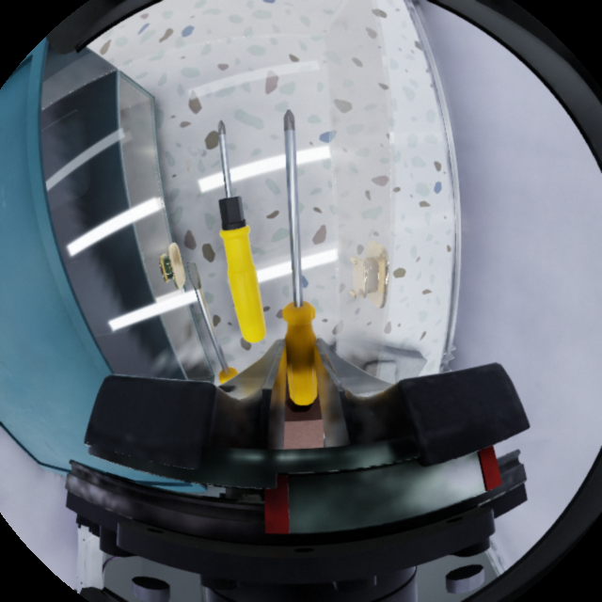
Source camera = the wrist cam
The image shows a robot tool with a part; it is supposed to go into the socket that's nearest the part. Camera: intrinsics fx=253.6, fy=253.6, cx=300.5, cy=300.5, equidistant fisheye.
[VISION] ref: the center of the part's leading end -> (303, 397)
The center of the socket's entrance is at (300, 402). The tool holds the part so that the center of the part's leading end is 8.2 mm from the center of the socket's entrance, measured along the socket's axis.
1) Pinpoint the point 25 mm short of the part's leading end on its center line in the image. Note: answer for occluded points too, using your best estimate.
(302, 369)

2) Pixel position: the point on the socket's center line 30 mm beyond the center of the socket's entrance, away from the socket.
(297, 371)

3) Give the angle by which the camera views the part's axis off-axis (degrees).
43

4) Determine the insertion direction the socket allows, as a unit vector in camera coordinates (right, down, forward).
[0.05, 0.88, 0.47]

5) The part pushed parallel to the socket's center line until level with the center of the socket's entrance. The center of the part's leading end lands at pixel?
(304, 404)

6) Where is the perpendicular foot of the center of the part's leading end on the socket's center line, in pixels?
(299, 394)

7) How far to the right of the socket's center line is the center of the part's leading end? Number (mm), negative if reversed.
2.6

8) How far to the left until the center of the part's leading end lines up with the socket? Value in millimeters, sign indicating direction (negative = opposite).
2.6

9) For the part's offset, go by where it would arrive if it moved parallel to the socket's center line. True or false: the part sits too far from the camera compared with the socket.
False

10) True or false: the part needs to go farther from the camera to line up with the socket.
True

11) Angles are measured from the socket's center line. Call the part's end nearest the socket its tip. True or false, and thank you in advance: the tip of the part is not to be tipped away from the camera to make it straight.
False

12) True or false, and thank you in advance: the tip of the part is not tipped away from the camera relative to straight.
True

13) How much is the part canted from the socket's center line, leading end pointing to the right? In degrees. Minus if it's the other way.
0

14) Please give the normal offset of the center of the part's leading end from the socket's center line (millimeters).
3.7
